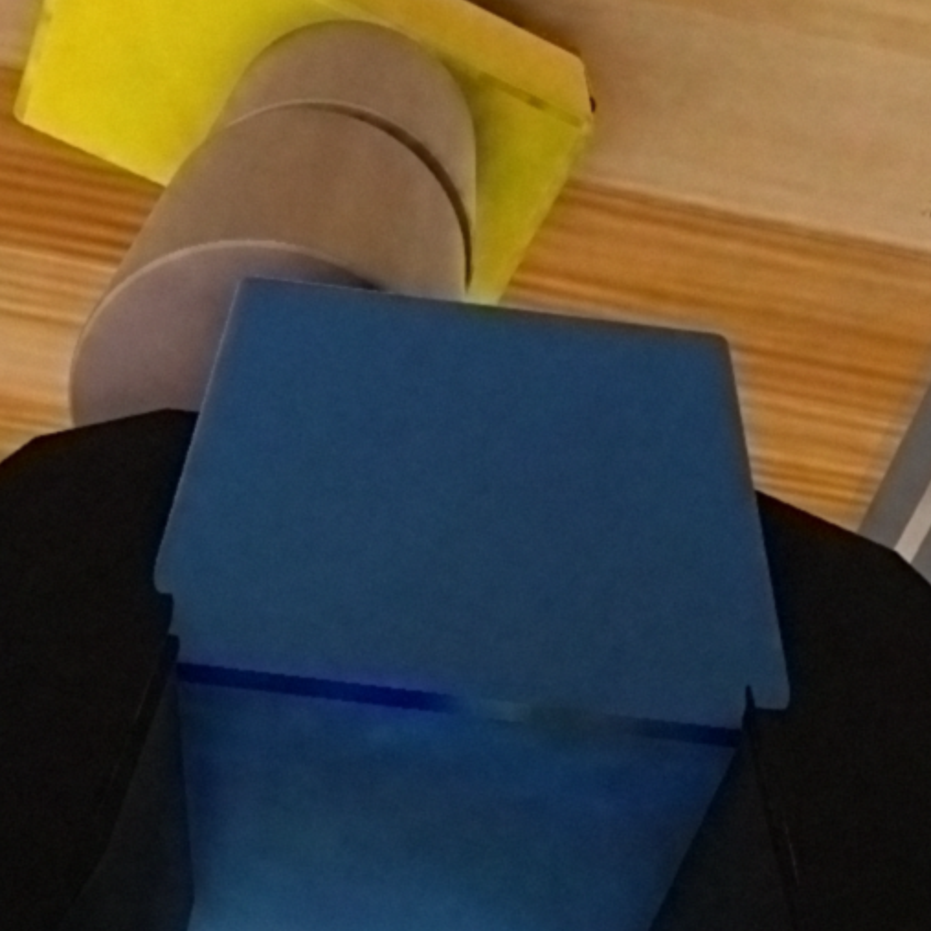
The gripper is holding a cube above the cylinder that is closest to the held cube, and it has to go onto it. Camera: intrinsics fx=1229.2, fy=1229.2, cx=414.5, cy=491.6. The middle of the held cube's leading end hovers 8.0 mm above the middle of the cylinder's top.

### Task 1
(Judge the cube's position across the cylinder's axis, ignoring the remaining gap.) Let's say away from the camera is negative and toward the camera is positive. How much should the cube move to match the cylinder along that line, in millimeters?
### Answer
-3.3 mm
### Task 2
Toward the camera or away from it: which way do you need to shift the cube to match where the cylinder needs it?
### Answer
Away
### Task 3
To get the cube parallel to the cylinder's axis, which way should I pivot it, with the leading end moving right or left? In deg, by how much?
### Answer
0°
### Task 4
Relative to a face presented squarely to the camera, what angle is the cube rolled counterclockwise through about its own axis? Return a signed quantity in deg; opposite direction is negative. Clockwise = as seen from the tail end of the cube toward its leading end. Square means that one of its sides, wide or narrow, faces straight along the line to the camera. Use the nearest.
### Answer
-4
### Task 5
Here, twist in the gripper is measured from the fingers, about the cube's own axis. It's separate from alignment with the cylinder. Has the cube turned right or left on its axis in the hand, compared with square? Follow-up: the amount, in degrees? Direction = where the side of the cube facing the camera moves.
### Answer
Right, 1°
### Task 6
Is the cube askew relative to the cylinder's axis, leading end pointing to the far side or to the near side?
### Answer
Near side
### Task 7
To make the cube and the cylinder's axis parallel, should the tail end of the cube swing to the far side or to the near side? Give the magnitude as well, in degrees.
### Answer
Near side, 11°
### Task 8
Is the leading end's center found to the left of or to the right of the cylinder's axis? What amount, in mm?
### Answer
Right, 13.7 mm
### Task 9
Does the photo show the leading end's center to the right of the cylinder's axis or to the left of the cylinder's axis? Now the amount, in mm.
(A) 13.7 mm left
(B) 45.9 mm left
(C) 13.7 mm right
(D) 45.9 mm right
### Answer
C
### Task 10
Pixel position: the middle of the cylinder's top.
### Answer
(263, 428)
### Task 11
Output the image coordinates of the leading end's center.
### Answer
(454, 479)
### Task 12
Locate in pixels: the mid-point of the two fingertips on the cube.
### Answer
(448, 595)
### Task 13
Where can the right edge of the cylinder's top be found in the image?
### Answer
(461, 458)
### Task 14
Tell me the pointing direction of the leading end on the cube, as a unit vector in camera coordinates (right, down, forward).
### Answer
[0.08, -0.71, 0.70]
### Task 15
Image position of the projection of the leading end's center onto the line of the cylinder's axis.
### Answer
(247, 488)
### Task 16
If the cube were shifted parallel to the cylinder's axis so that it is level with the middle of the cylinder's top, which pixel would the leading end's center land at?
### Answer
(456, 419)
